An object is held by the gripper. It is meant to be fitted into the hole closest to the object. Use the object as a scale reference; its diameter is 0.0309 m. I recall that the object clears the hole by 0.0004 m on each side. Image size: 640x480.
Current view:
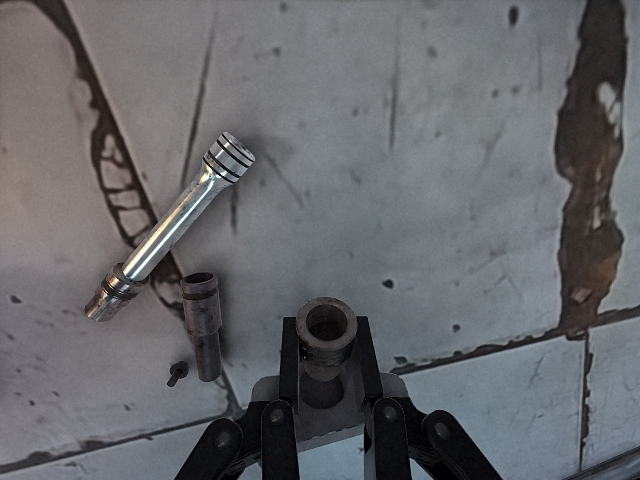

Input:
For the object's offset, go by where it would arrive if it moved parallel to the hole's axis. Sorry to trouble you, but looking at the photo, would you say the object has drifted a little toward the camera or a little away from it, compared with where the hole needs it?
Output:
away
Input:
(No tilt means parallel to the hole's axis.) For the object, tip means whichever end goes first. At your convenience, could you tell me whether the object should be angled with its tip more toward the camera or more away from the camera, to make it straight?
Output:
Away
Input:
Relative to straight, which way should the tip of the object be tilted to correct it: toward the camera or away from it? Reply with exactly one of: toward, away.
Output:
away
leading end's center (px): (322, 361)
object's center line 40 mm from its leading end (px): (326, 323)
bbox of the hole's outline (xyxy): [294, 351, 348, 409]
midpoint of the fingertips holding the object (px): (324, 327)
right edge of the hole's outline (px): (348, 382)
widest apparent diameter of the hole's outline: 58 px
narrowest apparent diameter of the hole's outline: 53 px
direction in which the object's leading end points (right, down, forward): [-0.04, 0.79, 0.62]
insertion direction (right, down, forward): [-0.04, 0.73, 0.69]
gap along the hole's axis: 6 mm
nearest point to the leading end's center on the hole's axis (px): (321, 374)
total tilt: 5°
